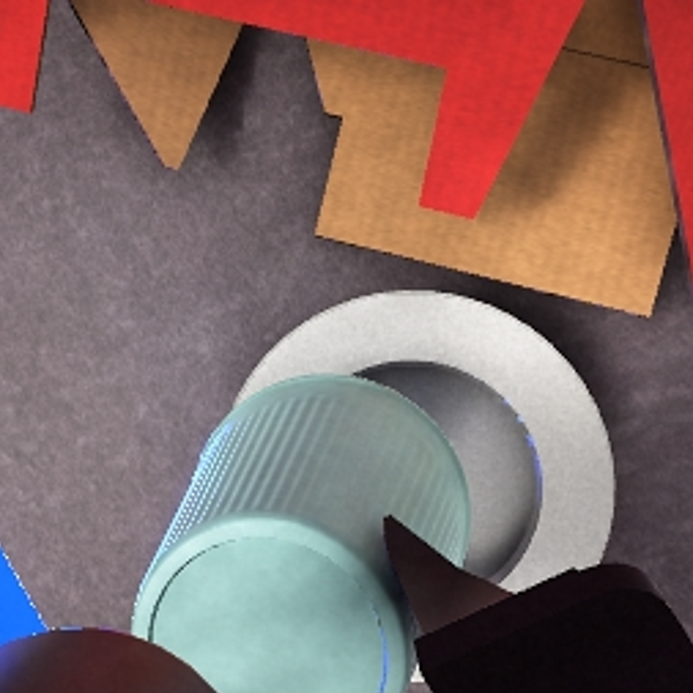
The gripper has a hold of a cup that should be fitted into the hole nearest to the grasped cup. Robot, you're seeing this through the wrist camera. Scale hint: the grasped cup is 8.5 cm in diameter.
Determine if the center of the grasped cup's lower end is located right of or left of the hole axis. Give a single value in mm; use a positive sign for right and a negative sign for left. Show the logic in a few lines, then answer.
Leading end at [328, 511], hole at [410, 489]
Gap along the axis ≈ 33.5 mm
Pushed straight in, it lands at [336, 493]
Its miss has a component of 73.8 px left
Scale that way ≈ 2.96 px/mm
Offset = 73.8 / 2.96 = 24.9 mm
So: -24.9
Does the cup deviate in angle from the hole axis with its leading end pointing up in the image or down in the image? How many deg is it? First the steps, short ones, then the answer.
Leading end at [328, 511]
50 mm back along its center line: [305, 563]
If it were straight, that would be at [313, 549]
The difference has a component of 14.1 px down in the image
At about 3.93 px/mm, that's 14.1 / 3.93 = 3.6 mm
Its rear end leans asin(3.6 / 50) = 4° that way, so its leading end points up in the image
So: Up, 4°
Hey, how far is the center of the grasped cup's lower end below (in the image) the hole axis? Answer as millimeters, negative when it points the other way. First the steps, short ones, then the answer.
Leading end at [328, 511], hole at [410, 489]
Gap along the axis ≈ 33.5 mm
Pushed straight in, it lands at [336, 493]
Its miss has a component of 5.8 px down in the image
Scale that way ≈ 2.92 px/mm
Offset = 5.8 / 2.92 = 2.0 mm
So: 2.0
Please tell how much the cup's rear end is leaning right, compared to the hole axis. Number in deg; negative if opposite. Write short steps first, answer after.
Leading end at [328, 511]
50 mm back along its center line: [305, 563]
If it were straight, that would be at [313, 549]
The difference has a component of 7.3 px left
At about 3.96 px/mm, that's 7.3 / 3.96 = 1.8 mm
Its rear end leans asin(1.8 / 50) = 2° that way, so its leading end points right
So: -2
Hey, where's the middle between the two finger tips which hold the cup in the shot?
[275, 600]
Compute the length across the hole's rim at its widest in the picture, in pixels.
260 px
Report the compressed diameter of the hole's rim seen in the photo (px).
253 px
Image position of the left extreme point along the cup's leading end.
[193, 507]
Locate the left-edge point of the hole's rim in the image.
[282, 486]
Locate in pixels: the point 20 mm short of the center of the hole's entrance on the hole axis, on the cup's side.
[410, 499]
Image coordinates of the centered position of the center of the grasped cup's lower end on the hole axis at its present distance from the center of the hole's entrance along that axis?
[411, 507]
